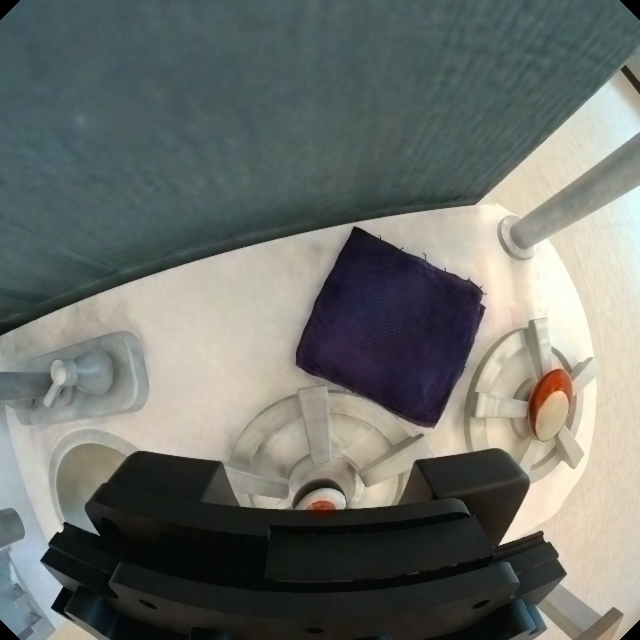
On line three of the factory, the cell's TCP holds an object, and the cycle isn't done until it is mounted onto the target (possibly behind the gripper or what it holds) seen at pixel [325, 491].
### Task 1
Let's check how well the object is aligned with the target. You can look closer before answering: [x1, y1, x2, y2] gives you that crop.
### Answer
[220, 430, 360, 570]
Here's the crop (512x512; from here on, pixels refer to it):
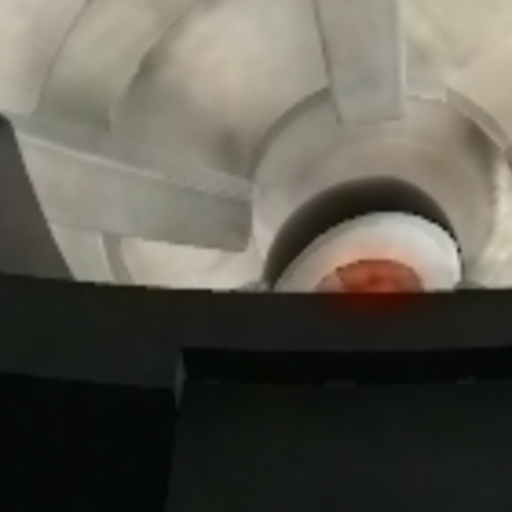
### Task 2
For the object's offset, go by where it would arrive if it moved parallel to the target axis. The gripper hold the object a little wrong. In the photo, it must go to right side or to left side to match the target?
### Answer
Right side
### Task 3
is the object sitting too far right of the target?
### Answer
no
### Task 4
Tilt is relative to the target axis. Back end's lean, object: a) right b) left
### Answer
a
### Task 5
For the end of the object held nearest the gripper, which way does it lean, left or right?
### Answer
right
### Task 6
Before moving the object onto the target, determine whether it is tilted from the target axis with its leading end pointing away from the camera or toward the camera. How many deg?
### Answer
Away, 9°
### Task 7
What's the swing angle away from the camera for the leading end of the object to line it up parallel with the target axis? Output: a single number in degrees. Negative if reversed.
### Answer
-9
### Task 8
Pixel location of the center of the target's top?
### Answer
(387, 224)
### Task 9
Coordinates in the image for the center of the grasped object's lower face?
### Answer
(356, 267)
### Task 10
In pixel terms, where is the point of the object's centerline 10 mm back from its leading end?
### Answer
(362, 285)
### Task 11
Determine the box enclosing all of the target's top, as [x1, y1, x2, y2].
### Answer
[285, 134, 488, 309]
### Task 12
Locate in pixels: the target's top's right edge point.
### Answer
(488, 213)
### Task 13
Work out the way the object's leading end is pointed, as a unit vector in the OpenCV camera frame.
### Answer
[-0.10, 0.30, 0.95]
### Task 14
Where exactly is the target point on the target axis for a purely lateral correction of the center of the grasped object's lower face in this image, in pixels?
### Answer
(392, 266)
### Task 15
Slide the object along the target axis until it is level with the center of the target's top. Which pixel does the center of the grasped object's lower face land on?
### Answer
(353, 225)
